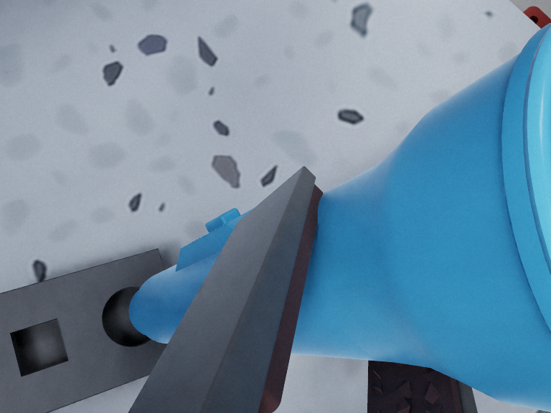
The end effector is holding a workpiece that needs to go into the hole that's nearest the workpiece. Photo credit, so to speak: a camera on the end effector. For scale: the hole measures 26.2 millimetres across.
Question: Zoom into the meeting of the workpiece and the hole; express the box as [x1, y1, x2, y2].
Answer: [40, 210, 230, 400]
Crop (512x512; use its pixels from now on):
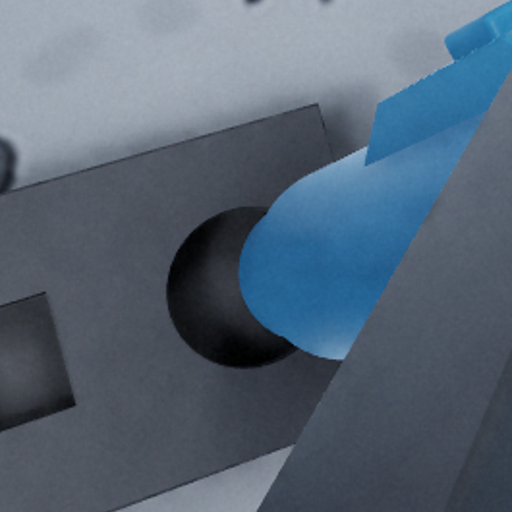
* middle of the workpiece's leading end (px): (305, 269)
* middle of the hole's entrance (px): (250, 286)
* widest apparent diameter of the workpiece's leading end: 141 px
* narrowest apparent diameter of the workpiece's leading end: 134 px
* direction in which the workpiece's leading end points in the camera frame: [-0.49, 0.23, 0.84]
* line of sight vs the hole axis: 3 degrees
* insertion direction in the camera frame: [-0.31, 0.21, 0.93]
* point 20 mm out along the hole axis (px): (257, 284)
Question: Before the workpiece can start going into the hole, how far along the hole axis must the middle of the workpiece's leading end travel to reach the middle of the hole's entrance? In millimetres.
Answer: Hard to tell from nearly end-on: roughly 0 to 15 mm. A look from the side would settle it.
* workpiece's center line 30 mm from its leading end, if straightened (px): (324, 264)
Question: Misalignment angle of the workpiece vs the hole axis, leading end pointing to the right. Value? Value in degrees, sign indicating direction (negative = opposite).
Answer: -11
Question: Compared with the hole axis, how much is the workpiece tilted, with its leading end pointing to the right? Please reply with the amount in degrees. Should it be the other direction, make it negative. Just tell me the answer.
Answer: -11
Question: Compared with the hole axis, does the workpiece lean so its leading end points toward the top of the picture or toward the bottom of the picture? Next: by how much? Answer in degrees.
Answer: down, 2 degrees
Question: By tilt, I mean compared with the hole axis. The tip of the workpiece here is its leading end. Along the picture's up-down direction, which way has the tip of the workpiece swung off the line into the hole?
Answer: Downward
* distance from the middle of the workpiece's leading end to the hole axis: 9.0 mm
